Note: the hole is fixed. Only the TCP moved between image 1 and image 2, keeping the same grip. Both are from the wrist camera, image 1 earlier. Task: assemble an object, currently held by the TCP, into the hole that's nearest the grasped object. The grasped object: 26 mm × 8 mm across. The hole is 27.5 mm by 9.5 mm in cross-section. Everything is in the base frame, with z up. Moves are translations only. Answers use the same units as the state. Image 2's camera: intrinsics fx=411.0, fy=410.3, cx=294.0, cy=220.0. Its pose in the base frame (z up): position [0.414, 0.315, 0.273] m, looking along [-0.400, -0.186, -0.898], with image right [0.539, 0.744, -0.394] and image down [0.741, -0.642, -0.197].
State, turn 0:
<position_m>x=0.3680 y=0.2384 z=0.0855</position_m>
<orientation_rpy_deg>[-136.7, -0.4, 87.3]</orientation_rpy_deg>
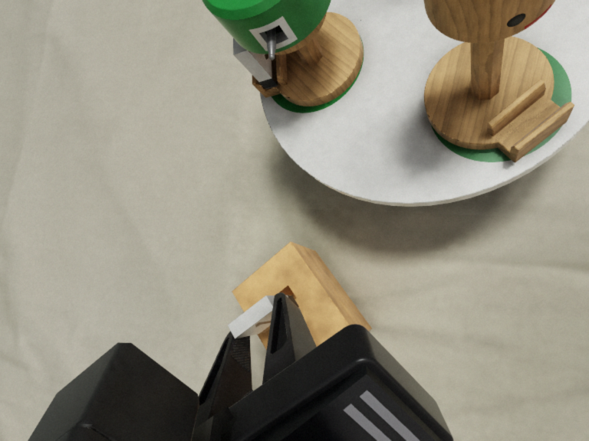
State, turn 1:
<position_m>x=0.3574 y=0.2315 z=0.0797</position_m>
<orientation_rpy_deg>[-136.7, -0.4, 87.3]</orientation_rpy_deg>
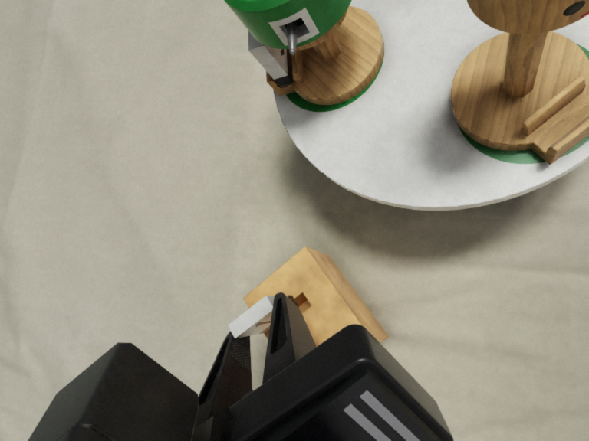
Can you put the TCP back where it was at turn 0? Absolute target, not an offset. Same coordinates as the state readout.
x=0.3680 y=0.2384 z=0.0855
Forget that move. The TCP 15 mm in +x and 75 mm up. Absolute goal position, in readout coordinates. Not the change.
x=0.3724 y=0.2315 z=0.1547
